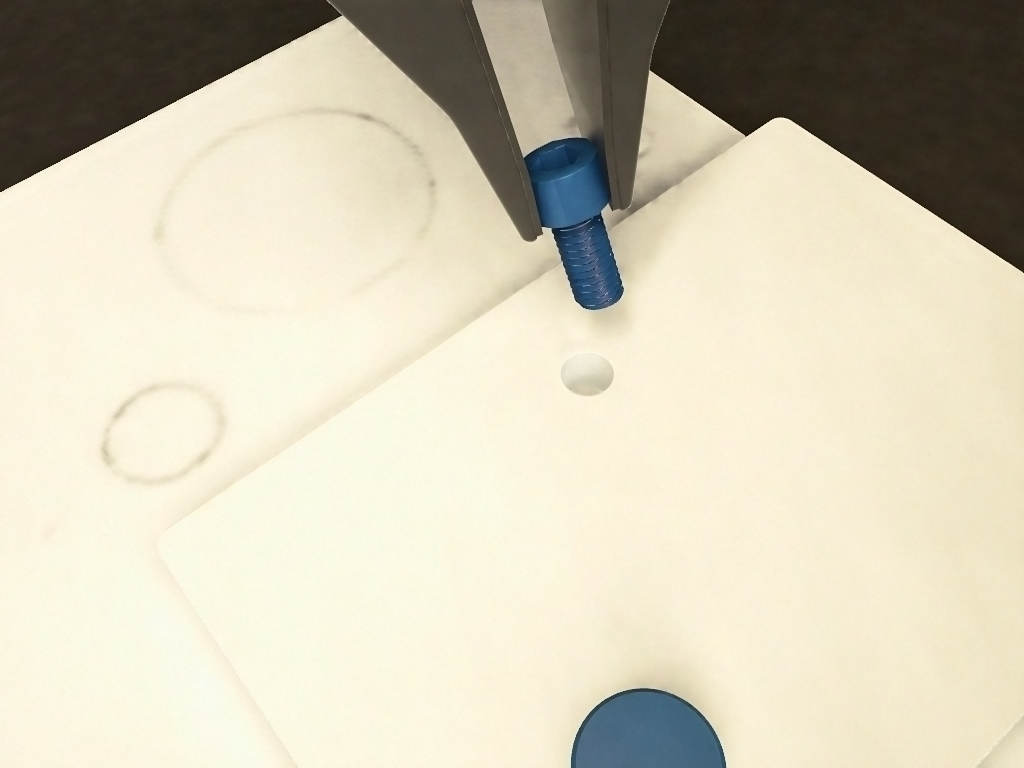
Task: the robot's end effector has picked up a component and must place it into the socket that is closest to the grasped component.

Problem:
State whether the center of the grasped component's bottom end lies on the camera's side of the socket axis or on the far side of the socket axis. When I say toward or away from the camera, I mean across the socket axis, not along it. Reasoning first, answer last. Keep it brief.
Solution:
Leading end at [599, 295], socket at [587, 373]
Gap along the axis ≈ 18.0 mm
Pushed straight in, it lands at [597, 358]
Its miss has a component of 14.7 px away from the camera
Scale that way ≈ 4.65 px/mm
Offset = 14.7 / 4.65 = 3.2 mm
Answer: Far side
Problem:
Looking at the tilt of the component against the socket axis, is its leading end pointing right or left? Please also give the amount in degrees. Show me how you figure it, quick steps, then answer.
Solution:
Leading end at [599, 295]
20 mm back along its center line: [565, 189]
If it were straight, that would be at [602, 208]
The difference has a component of 38.1 px left
At about 6.81 px/mm, that's 38.1 / 6.81 = 5.6 mm
Its top leans asin(5.6 / 20) = 16° that way, so its leading end points right
Answer: 16° right
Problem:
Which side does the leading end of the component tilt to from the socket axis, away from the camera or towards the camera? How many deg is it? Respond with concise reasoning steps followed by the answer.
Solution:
If it were straight, the component would be seen about 39° from end-on
It's seen about 56° from end-on
Its top leans 56 - 39 = 17° away from the camera, so its leading end points towards the camera
Answer: 17° towards
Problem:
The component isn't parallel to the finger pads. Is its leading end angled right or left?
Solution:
Right
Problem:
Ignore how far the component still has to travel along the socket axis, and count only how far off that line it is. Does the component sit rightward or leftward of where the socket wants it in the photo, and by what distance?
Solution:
Rightward, 1.7 mm
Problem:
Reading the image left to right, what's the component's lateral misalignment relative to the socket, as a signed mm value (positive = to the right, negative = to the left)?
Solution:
+1.7 mm
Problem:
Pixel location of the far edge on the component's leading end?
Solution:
[601, 280]
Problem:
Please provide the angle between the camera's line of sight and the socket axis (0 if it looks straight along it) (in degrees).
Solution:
34
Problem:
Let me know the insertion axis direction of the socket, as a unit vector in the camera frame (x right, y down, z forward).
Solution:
[0.05, 0.55, 0.83]
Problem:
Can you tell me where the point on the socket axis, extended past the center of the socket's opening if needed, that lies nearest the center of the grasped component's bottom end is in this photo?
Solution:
[588, 310]
